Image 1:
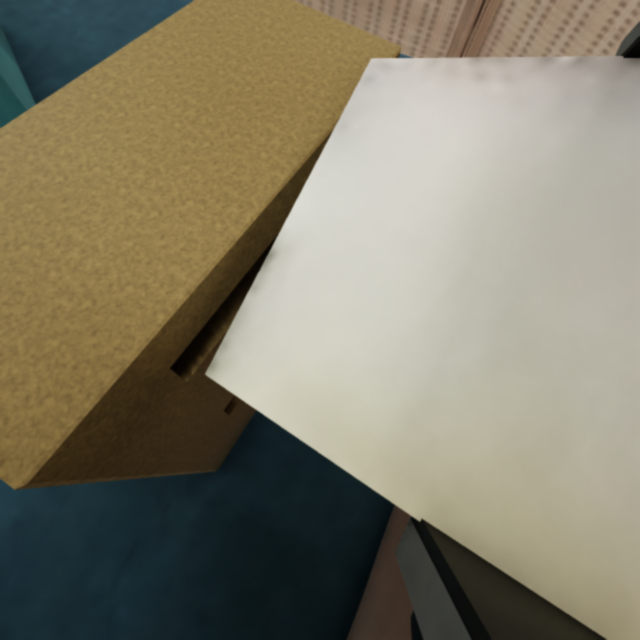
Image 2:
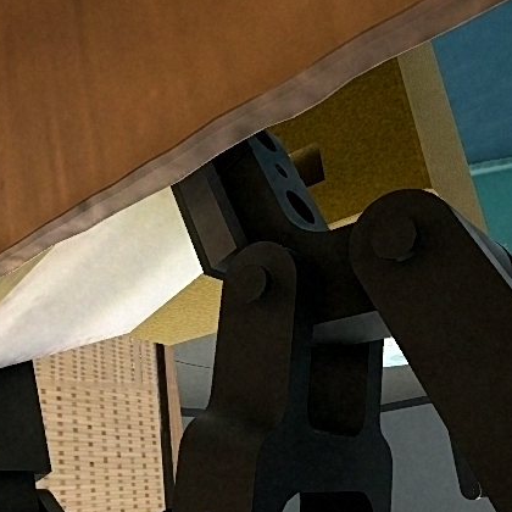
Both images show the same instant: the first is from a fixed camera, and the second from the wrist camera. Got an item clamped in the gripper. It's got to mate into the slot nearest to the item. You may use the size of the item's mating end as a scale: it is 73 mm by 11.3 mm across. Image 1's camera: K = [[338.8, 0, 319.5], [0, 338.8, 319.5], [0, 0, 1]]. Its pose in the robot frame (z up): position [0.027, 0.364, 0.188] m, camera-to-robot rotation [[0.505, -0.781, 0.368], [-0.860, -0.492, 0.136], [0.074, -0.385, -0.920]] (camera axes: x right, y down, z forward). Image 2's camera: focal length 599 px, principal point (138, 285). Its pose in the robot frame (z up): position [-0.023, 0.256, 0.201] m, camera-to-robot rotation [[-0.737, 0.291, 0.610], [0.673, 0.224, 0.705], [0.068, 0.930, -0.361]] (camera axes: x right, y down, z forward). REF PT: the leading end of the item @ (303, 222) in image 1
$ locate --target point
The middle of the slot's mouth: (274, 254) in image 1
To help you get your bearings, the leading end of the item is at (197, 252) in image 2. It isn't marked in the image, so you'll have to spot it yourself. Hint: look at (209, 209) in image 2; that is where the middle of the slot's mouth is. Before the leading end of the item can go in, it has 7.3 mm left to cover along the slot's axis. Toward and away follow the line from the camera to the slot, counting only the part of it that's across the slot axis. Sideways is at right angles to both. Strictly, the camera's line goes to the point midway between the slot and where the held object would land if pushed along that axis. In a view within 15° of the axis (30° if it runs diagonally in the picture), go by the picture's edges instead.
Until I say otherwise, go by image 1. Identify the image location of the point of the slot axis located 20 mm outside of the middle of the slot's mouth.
(343, 291)
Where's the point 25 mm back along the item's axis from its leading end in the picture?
(417, 255)
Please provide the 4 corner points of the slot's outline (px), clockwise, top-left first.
(347, 148), (341, 181), (186, 382), (169, 368)
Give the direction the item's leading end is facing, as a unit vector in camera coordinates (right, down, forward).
[-0.82, -0.36, 0.45]
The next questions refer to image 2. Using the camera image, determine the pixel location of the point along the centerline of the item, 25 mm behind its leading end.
(147, 257)
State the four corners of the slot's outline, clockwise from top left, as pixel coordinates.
(121, 232), (317, 140), (325, 179), (123, 264)
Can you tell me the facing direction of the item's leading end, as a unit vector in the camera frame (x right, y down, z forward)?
[0.59, -0.09, 0.80]
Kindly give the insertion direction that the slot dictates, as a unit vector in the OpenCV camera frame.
[0.67, 0.22, 0.71]
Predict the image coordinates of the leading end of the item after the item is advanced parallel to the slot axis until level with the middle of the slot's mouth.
(212, 259)
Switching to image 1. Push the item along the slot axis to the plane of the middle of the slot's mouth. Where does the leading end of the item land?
(274, 207)
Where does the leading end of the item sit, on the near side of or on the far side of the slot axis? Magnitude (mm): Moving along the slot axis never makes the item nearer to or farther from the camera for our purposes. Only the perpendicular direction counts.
13.3 mm to the near side
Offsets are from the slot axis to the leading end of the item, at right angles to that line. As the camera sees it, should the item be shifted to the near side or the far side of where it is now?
the far side
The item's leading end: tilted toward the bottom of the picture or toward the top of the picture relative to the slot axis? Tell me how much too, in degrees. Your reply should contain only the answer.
9 deg down
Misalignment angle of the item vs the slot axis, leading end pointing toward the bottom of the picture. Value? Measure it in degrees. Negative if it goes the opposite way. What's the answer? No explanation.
+9
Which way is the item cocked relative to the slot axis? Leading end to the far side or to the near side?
far side
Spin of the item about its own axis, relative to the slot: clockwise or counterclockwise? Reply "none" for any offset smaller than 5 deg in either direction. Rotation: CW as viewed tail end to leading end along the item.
counterclockwise
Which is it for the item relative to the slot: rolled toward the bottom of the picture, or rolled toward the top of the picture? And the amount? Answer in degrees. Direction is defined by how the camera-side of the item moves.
18 deg down
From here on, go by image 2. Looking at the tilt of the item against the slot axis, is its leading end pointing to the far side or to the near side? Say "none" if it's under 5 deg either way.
far side
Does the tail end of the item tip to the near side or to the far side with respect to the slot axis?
near side
